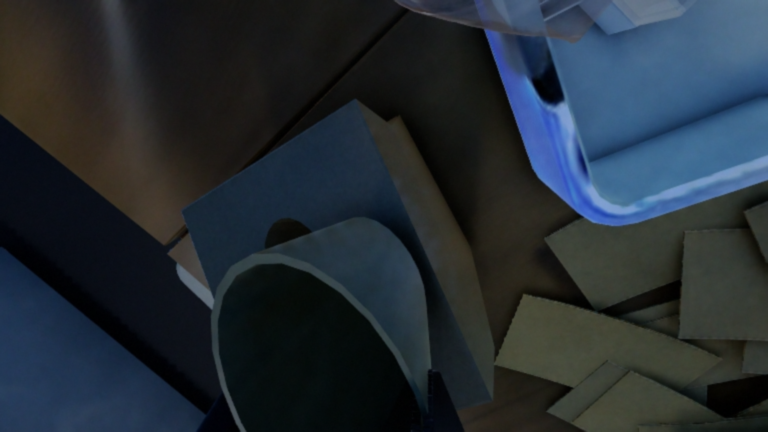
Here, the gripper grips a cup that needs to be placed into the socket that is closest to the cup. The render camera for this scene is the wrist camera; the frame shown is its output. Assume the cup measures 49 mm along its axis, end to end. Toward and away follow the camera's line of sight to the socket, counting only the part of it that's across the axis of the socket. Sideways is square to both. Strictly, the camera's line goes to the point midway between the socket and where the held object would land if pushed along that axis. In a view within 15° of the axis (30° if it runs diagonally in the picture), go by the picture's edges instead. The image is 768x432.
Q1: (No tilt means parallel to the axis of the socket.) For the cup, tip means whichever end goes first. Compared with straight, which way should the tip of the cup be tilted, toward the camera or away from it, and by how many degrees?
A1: Toward the camera, 5.6°

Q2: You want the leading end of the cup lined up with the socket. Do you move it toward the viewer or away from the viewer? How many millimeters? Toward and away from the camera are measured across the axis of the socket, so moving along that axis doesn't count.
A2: Away, 28.6 mm

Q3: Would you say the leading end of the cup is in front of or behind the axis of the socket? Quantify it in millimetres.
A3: In front, 28.6 mm

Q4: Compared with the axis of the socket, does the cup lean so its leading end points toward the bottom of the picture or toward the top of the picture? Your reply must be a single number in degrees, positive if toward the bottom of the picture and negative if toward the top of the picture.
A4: -12.2

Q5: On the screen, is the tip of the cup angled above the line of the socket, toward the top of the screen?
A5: Yes
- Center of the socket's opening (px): (301, 279)
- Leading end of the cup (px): (380, 277)
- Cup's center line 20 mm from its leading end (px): (365, 311)
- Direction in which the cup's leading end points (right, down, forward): [0.15, -0.18, 0.97]
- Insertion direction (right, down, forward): [0.33, -0.03, 0.94]
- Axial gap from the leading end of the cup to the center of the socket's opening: 6.8 mm
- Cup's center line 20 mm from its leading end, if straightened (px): (349, 296)
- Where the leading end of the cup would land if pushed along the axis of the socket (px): (388, 272)
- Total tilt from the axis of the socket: 13.4 degrees
